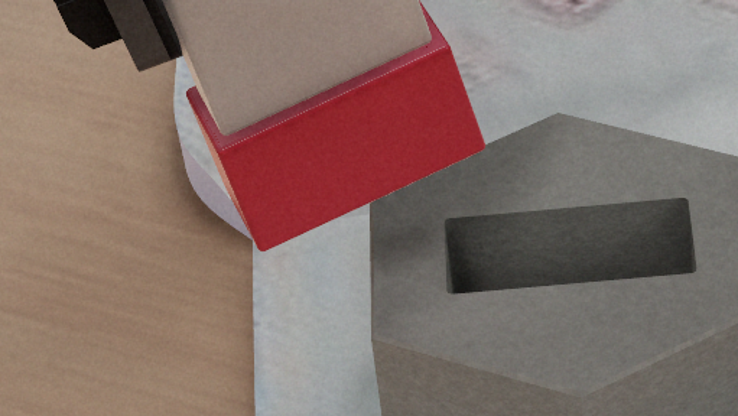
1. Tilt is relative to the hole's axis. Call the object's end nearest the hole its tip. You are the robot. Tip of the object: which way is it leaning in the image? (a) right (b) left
a

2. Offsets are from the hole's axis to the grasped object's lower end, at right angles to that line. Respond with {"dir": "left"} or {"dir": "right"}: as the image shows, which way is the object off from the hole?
{"dir": "left"}

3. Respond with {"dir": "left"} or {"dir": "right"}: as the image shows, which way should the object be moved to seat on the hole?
{"dir": "right"}

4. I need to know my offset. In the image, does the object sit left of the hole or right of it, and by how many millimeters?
Left of it, 31.2 mm

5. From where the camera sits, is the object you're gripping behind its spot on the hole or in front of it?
In front

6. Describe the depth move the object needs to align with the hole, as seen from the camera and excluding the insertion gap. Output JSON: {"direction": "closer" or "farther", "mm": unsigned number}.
{"direction": "farther", "mm": 0.9}

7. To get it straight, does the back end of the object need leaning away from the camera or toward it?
Away from the camera

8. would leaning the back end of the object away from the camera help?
yes

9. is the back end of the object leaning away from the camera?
no

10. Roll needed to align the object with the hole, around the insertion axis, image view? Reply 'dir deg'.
cw 18

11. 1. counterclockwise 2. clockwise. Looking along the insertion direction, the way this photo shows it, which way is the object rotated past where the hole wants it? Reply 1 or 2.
1

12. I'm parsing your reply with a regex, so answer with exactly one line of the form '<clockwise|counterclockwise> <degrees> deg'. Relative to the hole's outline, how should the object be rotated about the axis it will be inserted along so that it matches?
clockwise 18 deg
